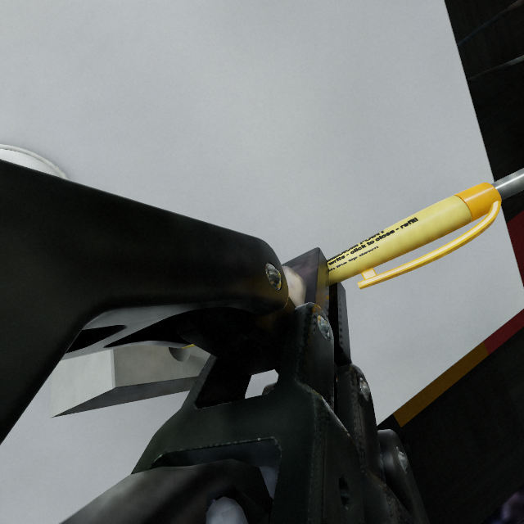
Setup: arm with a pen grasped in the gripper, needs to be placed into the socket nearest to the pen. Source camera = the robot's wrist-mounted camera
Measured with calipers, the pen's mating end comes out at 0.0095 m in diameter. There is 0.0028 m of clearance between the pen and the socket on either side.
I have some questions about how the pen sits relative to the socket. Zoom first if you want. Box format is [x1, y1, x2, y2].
[130, 300, 230, 400]
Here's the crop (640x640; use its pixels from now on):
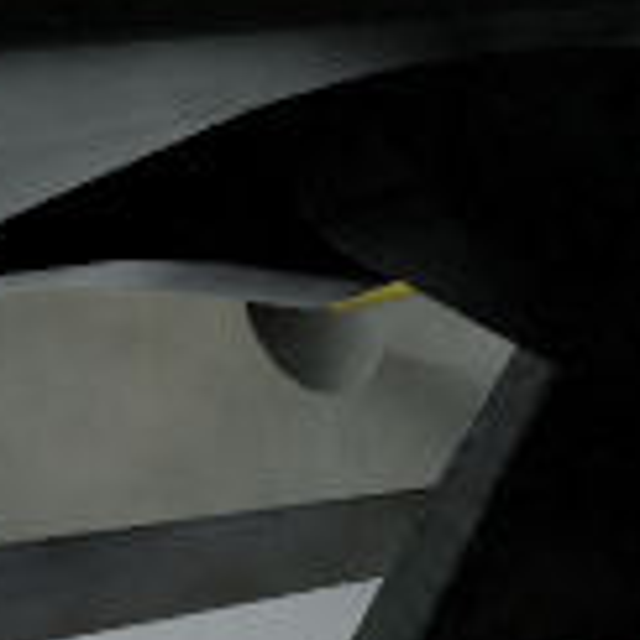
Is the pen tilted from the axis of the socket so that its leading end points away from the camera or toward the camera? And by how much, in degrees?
Away, 1°
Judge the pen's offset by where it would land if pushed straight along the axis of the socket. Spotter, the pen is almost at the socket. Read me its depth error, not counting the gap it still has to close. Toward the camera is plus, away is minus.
+4.3 mm
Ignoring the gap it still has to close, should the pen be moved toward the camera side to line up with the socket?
No
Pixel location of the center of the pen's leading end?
(330, 285)
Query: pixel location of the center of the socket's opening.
(317, 292)
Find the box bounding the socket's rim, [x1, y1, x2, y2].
[240, 196, 388, 393]
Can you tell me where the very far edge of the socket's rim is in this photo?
(377, 263)
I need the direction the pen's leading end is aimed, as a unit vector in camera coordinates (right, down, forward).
[-0.83, 0.46, 0.32]
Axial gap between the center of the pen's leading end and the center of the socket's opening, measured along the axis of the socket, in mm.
4.8 mm
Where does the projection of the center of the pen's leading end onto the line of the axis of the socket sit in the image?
(366, 268)
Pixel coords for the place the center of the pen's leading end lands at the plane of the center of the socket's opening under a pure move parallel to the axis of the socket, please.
(280, 309)
